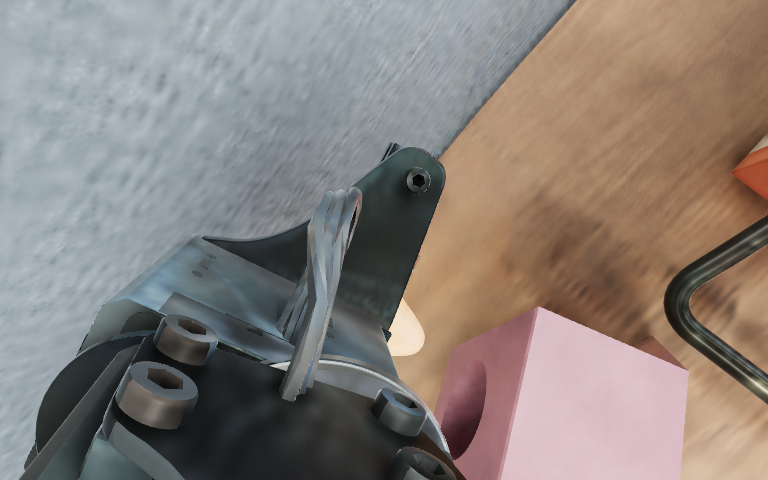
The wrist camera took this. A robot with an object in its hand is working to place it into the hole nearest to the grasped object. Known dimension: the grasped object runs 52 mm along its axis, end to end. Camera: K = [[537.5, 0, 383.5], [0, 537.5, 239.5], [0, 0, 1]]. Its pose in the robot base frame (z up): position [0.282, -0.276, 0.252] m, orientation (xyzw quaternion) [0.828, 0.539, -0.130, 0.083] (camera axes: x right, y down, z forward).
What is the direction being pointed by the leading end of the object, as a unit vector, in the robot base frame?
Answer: [0.77, 0.60, -0.19]

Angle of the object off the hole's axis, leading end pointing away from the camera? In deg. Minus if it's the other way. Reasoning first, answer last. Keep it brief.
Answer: If it were straight, the object would be seen about 76° from end-on
It's seen about 86° from end-on
Its rear end leans 86 - 76 = 10° further from the camera, so its leading end points nearer to the camera
Answer: -10

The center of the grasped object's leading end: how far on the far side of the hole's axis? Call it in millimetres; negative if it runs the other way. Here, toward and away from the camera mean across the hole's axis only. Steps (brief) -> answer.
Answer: Leading end at [422, 345], hole at [462, 410]
Gap along the axis ≈ 24.0 mm
Pushed straight in, it lands at [490, 373]
Its miss has a component of 14.4 px nearer to the camera
Scale that way ≈ 1.09 px/mm
Offset = 14.4 / 1.09 = 13.2 mm
Answer: -13.2

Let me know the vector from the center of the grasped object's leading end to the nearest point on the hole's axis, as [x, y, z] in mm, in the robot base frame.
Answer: [9.3, -15.3, -7.4]

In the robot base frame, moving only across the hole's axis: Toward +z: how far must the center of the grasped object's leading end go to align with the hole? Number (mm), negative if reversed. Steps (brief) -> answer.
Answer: Move toward the bottom of the picture ≈ 14.2 mm, along [0.71, -0.64, 0.30]
Move further from the camera ≈ 13.2 mm, along [-0.06, -0.47, -0.88]
z: 14.2 × 0.3 + 13.2 × -0.88 = -7.4 mm
Answer: -7.4

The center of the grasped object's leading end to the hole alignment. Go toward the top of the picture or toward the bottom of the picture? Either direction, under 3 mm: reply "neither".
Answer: Down

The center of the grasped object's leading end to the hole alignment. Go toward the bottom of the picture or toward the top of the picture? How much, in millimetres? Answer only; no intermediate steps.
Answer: Down, 14.2 mm

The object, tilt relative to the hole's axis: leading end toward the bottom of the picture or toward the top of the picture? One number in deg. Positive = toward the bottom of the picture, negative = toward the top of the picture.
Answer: 6

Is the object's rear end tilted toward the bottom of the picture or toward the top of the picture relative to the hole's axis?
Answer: Up

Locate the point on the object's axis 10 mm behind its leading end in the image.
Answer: [394, 330]

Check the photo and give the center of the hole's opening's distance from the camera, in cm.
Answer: 19.3 cm

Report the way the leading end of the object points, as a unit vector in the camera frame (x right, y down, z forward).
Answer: [0.88, 0.46, -0.08]
